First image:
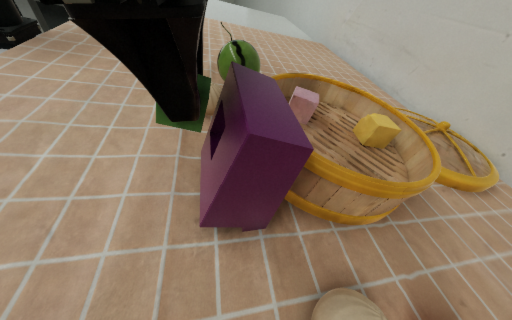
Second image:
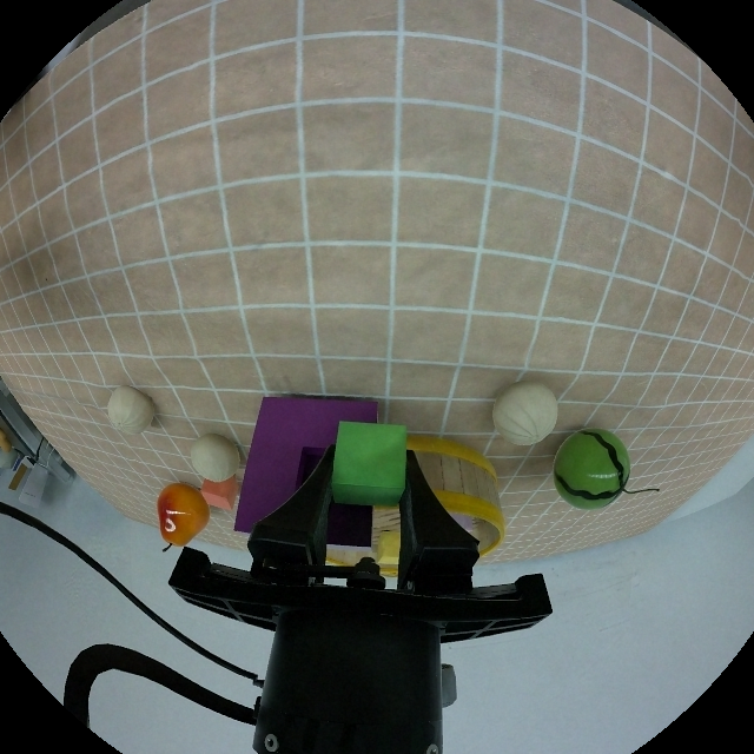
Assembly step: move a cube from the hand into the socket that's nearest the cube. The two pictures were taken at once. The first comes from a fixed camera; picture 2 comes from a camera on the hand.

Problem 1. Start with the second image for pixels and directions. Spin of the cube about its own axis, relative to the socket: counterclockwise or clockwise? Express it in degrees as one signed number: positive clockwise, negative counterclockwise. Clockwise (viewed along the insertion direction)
-0.2
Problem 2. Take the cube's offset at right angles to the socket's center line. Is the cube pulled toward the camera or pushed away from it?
pulled
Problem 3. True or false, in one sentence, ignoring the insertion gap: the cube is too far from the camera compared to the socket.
False, it is not too far from the camera.
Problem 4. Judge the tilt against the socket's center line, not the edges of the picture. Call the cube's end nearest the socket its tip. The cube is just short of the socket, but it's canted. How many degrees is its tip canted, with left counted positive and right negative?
+4.9°
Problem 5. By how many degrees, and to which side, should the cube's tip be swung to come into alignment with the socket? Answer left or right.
4.9 degrees, right
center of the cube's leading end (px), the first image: [206, 105]
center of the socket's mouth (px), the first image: [216, 129]
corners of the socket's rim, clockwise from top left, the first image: [222, 97], [225, 126], [210, 162], [210, 131]
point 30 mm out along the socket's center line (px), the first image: [174, 119]
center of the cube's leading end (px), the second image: [368, 477]
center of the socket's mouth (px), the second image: [326, 474]
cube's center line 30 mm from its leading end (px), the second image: [371, 456]
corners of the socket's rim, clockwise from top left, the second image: [301, 446], [359, 449], [355, 505], [293, 500]
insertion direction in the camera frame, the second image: [0.00, 0.59, 0.81]
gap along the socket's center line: 8.4 mm
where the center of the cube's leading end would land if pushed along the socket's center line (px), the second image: [368, 481]
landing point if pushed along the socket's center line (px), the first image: [216, 108]
